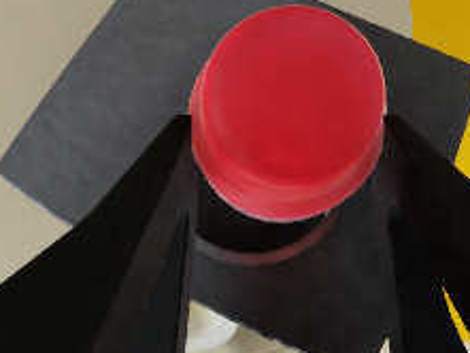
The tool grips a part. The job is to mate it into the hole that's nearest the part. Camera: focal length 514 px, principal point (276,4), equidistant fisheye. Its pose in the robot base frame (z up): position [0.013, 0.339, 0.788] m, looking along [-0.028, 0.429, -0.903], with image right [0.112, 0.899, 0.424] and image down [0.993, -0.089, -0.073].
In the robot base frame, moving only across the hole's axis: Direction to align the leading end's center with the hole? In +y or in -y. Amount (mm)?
-y, 7 mm
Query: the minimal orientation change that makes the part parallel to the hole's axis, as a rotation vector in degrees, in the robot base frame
[-1, -7, -3]
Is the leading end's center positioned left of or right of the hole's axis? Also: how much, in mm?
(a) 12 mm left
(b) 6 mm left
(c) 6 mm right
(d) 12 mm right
c
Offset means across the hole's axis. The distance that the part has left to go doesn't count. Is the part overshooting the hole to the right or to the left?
right
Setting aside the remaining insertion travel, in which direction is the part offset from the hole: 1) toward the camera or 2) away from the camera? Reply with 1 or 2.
2
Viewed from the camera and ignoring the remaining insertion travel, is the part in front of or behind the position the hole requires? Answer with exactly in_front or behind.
behind
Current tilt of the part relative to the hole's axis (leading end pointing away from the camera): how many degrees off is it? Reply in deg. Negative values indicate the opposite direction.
8
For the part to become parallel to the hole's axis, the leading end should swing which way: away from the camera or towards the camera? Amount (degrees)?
Towards, 8°
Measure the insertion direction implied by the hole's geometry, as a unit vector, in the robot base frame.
[0.53, 0.28, -0.80]
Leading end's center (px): (283,134)
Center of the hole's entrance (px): (253,164)
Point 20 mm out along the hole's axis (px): (252,129)
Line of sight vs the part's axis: 12°
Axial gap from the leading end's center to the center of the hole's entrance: 4 mm
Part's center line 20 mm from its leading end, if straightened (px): (288,91)
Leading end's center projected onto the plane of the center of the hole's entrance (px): (282,140)
